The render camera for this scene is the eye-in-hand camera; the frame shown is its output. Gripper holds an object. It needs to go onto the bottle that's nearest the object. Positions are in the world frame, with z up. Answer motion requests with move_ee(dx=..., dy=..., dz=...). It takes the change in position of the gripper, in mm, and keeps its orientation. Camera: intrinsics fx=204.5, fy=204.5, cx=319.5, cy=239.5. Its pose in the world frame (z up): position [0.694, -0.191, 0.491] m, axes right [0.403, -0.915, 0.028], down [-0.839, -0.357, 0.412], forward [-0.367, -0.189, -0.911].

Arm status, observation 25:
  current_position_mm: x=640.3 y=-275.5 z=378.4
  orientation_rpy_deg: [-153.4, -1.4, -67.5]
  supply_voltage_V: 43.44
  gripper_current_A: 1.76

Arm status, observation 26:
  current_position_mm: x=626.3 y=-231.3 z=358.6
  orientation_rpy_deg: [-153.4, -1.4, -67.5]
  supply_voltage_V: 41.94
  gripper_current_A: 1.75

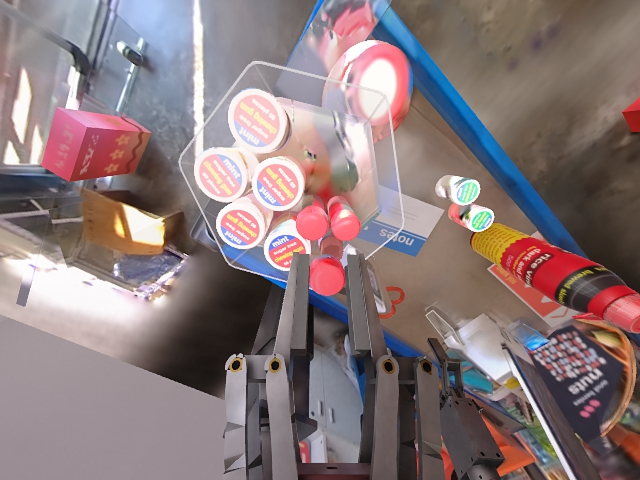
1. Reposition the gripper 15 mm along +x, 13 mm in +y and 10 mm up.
move_ee(dx=15.0, dy=13.0, dz=10.0)
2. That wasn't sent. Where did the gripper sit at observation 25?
x=640.3 y=-275.5 z=378.4
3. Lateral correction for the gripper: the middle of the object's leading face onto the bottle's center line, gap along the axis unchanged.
move_ee(dx=-1.5, dy=-10.4, dz=0.0)
